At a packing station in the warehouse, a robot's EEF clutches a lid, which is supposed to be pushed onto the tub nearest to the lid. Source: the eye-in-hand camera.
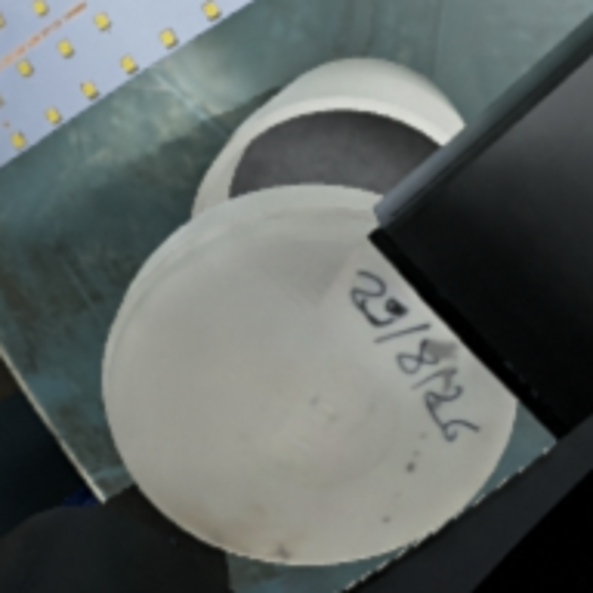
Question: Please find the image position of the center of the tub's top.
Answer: (343, 255)

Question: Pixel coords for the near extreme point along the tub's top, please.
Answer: (379, 99)

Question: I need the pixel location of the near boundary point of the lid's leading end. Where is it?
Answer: (353, 186)

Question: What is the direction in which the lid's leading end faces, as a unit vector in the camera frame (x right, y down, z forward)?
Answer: [-0.07, -0.23, 0.97]

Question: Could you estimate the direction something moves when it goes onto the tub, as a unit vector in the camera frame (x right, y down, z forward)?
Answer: [0.07, -0.17, 0.98]

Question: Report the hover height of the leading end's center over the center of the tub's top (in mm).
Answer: 11.6

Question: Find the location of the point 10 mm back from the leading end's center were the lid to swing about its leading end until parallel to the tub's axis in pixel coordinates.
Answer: (303, 398)

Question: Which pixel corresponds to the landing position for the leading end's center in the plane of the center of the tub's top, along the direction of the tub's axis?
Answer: (317, 337)

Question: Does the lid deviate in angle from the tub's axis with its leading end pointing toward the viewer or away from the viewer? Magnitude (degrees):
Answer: 2 deg toward

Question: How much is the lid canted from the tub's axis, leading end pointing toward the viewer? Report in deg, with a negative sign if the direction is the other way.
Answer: 2

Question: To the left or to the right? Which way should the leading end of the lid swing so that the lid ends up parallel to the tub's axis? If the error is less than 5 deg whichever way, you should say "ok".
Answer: right

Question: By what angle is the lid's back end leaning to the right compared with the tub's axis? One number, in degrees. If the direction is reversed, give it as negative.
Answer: 9

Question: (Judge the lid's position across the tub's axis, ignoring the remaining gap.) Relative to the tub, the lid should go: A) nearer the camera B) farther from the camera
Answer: A

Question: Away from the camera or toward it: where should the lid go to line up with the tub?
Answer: Toward it

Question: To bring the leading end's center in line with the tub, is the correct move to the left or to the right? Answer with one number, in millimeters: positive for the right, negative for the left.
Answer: 1.1

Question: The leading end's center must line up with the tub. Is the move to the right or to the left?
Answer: right
